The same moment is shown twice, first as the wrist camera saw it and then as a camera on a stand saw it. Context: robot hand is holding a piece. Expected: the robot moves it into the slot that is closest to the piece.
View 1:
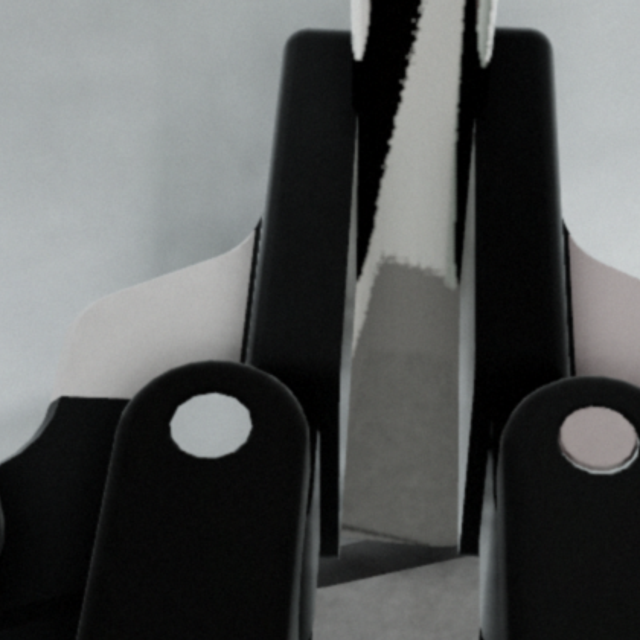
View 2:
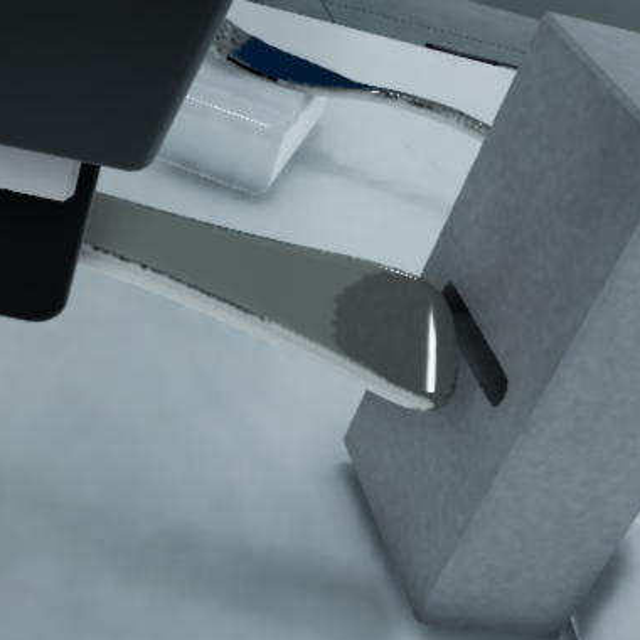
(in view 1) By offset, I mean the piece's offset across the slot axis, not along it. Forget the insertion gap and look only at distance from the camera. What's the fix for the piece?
Move it toward the camera.

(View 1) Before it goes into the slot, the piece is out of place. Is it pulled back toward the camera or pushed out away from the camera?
Pushed out

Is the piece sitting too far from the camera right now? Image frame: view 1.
Yes

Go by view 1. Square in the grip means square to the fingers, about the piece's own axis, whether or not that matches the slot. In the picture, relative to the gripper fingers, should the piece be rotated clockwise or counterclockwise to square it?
It should be rotated counterclockwise.

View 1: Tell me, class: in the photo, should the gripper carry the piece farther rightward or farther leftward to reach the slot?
It should carry it farther rightward.

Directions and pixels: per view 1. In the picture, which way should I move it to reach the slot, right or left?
right

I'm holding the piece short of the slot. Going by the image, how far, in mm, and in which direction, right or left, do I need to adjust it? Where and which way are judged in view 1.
2.0 mm, right

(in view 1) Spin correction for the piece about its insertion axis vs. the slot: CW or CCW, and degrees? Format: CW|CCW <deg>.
CCW 17

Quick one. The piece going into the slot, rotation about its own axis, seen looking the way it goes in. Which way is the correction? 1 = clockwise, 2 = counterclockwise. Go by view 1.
2

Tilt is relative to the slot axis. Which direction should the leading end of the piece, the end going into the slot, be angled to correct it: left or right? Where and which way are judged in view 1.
right

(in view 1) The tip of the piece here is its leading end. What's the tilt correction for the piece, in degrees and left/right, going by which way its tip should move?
7° right

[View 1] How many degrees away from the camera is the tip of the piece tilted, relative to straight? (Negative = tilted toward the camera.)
5°
